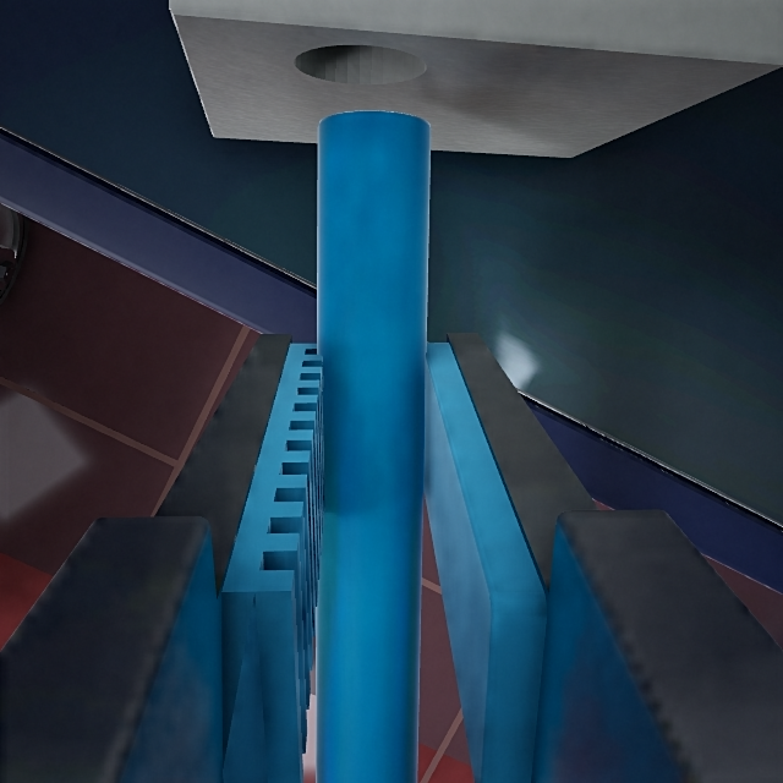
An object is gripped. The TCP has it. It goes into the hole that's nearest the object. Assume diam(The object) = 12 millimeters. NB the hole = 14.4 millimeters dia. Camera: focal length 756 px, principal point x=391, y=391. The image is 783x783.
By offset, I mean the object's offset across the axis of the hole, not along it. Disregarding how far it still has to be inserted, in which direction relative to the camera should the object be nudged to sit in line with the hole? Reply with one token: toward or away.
away
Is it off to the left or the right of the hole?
right
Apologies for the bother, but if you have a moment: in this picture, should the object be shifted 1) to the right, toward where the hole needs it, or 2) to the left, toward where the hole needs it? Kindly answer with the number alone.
2
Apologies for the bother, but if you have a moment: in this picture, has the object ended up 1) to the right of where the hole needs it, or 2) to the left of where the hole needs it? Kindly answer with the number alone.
1
